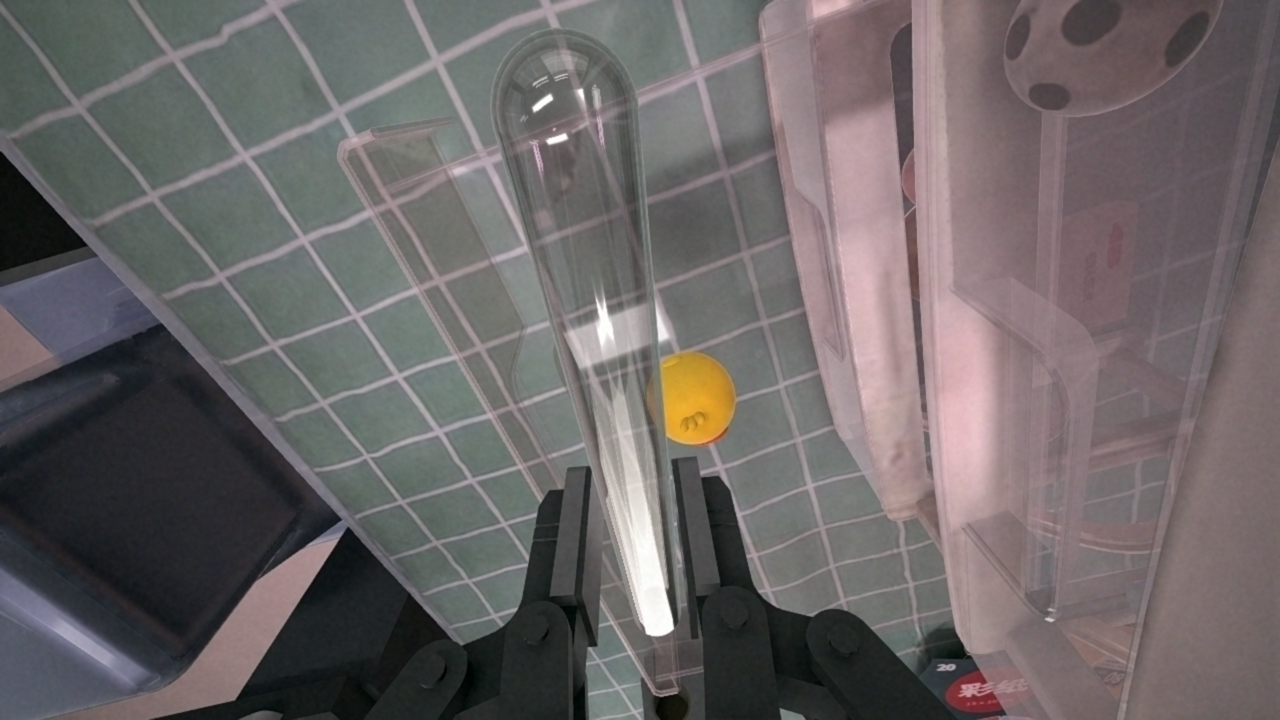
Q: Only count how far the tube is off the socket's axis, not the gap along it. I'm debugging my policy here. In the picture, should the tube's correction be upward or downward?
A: Upward
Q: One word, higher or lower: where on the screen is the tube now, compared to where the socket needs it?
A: lower
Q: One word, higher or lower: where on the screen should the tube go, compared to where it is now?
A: higher
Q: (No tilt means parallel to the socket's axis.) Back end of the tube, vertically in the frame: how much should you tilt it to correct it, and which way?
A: 3°, up
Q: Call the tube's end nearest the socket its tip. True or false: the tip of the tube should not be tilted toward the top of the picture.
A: True
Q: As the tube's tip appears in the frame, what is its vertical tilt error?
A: Tip tilted up
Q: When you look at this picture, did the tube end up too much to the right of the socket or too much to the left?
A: right
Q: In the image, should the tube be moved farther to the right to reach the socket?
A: No
